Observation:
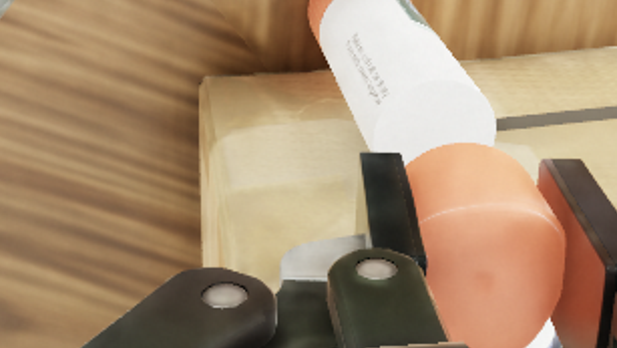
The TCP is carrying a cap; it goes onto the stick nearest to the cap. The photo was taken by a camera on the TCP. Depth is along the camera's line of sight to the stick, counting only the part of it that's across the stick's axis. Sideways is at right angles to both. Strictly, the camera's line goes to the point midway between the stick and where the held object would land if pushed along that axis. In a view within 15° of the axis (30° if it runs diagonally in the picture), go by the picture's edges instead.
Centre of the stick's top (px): (434, 138)
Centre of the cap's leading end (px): (461, 218)
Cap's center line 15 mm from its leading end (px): (474, 254)
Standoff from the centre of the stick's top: 33.5 mm
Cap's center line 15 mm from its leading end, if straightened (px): (489, 267)
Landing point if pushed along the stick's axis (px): (412, 132)
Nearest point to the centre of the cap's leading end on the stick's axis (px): (488, 224)
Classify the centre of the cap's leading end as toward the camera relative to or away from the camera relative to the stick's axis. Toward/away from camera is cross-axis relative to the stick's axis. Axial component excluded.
Toward
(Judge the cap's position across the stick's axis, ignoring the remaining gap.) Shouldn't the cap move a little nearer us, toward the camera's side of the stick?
No
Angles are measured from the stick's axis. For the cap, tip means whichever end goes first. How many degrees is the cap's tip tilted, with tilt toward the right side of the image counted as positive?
4.3°
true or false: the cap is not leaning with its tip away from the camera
false
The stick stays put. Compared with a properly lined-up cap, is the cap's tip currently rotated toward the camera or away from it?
The tip is rotated 13.1° away from the camera.
